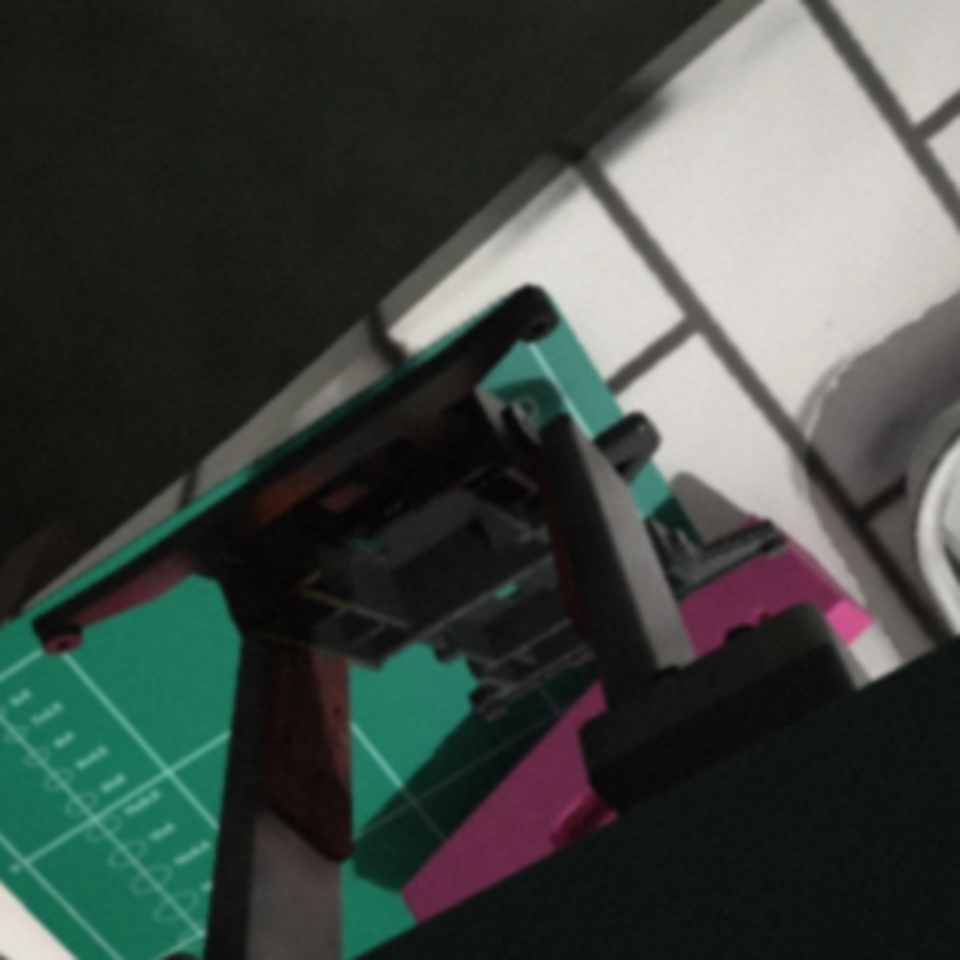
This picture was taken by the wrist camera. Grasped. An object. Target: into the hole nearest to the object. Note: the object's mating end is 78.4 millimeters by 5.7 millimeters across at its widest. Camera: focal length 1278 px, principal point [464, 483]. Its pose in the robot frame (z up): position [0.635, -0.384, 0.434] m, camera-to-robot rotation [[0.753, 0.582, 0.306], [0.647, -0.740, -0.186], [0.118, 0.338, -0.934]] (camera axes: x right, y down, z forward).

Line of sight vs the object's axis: 20°
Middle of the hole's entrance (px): [660, 735]
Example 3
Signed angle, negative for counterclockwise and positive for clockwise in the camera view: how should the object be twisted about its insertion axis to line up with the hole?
-15°
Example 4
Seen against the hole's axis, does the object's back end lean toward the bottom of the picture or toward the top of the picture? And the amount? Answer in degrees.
1° down
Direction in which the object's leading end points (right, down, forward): [0.43, 0.25, 0.87]
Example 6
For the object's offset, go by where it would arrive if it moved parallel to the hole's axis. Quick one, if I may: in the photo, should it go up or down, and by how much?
Down, 21.2 mm
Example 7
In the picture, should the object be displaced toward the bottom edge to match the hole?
Yes
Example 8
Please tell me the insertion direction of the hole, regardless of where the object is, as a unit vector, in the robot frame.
[0.84, 0.00, -0.54]
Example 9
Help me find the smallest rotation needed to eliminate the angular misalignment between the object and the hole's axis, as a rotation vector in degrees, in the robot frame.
[2, -10, 3]
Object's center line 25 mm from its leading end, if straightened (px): [573, 599]
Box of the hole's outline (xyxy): [543, 606, 785, 860]
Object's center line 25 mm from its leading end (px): [592, 607]
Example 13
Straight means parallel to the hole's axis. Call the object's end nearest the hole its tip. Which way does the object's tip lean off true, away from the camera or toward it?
Away
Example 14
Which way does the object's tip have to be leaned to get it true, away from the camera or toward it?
Toward
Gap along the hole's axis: 45.6 mm
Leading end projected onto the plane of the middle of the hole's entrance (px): [716, 666]
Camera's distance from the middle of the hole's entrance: 33.3 cm
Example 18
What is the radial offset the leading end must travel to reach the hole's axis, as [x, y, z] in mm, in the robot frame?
[1.1, -22.5, 1.7]
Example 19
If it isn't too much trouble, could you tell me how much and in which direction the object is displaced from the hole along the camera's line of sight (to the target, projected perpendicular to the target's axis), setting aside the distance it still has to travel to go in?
7.6 mm toward the camera
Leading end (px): [630, 626]
